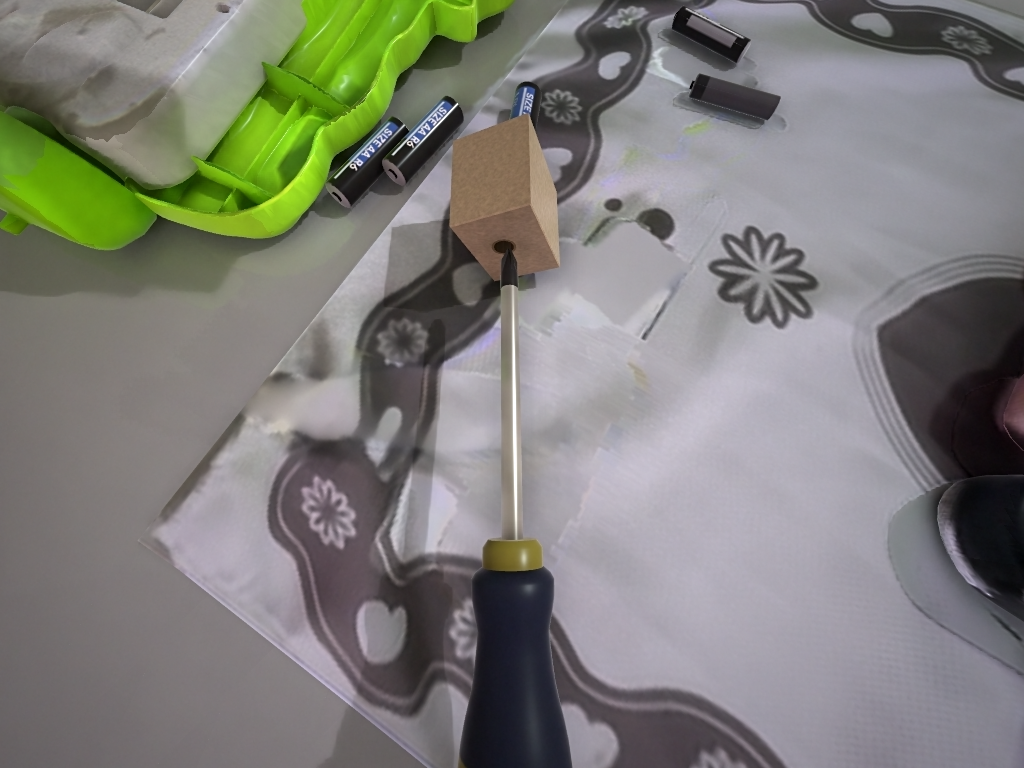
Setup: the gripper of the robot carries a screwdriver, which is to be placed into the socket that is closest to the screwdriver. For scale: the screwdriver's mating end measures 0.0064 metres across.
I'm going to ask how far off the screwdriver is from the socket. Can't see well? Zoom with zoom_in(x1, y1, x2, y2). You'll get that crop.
zoom_in(430, 170, 560, 300)
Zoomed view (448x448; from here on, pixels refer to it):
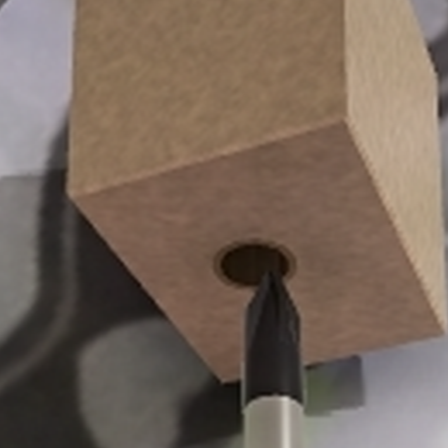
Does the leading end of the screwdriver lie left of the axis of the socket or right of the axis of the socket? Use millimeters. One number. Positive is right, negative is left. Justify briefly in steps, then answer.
Leading end at (272, 274), socket at (254, 265)
Gap along the axis ≈ 7.4 mm
Pushed straight in, it lands at (272, 215)
Its miss has a component of 17.5 px right
Scale that way ≈ 8.91 px/mm
Offset = 17.5 / 8.91 = 2.0 mm
Final answer: 2.0
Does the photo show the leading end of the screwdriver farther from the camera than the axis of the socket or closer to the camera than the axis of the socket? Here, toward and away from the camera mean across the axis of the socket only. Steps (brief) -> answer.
Leading end at (272, 274), socket at (254, 265)
Gap along the axis ≈ 7.4 mm
Pushed straight in, it lands at (272, 215)
Its miss has a component of 50.6 px closer to the camera
Scale that way ≈ 5.67 px/mm
Offset = 50.6 / 5.67 = 8.9 mm
Final answer: Closer
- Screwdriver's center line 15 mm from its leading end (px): (273, 395)
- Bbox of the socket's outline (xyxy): [220, 244, 288, 286]
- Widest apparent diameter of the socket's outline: 68 px
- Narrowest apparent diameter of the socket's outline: 42 px
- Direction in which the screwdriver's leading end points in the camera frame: [-0.01, -0.95, 0.31]
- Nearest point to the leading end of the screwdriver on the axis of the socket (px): (254, 322)
